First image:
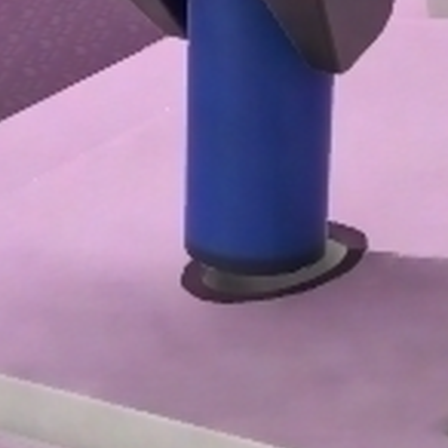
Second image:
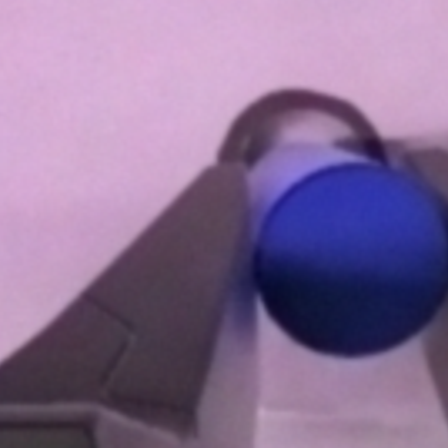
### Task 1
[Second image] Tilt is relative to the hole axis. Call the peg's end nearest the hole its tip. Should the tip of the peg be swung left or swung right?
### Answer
It should be swung right.

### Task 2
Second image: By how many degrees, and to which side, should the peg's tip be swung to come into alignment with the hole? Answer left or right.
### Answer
10 degrees, right

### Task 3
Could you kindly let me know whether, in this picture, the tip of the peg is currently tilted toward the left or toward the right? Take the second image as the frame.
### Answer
The tip is tilted toward the left.

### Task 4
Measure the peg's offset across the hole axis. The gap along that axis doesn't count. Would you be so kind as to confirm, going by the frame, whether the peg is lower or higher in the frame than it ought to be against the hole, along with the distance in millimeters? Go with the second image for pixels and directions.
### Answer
Lower, 3 mm

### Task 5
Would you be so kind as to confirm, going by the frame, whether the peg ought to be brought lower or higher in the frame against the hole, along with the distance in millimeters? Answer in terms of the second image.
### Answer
Higher, 3 mm

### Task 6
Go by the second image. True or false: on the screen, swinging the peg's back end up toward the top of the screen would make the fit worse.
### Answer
True
